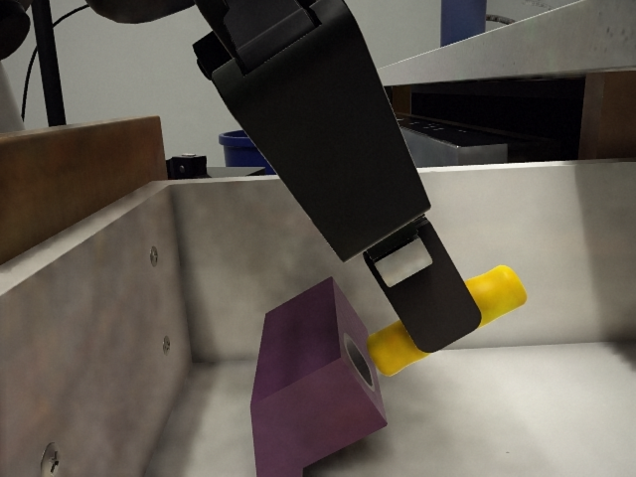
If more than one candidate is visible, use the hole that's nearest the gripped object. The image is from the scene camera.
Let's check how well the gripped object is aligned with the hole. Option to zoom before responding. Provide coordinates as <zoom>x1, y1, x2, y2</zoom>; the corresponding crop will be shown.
<zoom>310, 230, 530, 450</zoom>
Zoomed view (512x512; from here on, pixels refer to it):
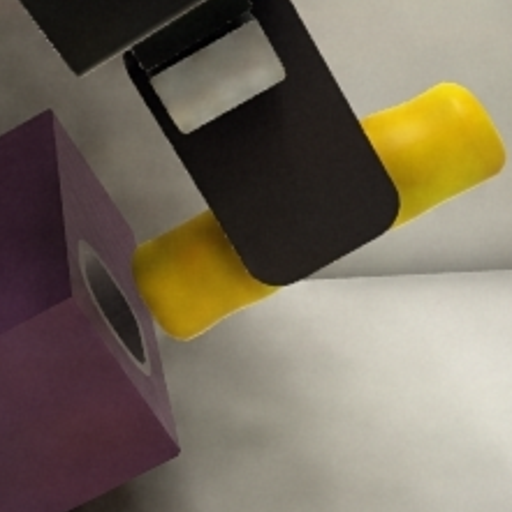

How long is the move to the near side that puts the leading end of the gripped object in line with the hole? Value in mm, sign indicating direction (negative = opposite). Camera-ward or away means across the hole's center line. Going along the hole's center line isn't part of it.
-7.7

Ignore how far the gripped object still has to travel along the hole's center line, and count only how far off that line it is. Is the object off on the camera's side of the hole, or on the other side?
the camera's side

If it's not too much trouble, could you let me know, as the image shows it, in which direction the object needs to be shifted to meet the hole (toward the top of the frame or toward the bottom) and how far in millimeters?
Toward the top of the frame, 1.4 mm

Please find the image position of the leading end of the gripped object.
(147, 300)

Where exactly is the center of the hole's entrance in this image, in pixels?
(115, 306)

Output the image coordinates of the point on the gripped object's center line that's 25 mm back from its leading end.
(305, 215)

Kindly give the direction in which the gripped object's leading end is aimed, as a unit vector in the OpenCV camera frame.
[-0.85, 0.50, 0.14]

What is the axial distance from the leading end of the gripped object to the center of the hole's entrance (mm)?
6.1

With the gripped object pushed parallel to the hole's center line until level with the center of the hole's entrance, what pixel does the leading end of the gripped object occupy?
(109, 320)

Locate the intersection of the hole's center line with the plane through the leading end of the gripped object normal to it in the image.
(151, 287)
